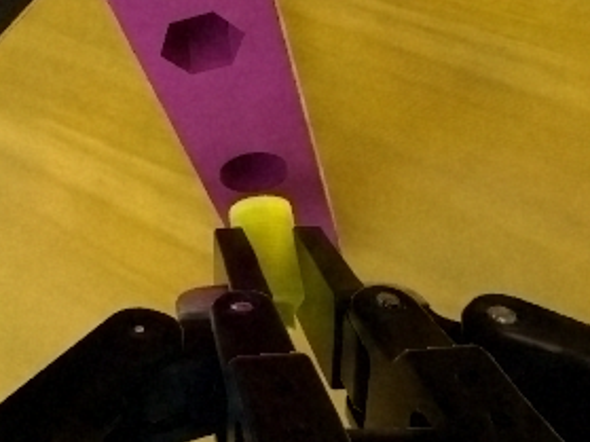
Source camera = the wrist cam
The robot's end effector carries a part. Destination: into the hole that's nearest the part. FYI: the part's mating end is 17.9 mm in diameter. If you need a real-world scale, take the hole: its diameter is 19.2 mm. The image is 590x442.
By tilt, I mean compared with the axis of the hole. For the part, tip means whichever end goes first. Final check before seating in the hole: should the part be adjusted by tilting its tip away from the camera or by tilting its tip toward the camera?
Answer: It should be adjusted by tilting its tip 6° away from the camera.
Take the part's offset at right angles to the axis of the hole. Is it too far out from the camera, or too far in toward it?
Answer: Too far in toward the camera, 1.6 mm.
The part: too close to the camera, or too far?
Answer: Too close
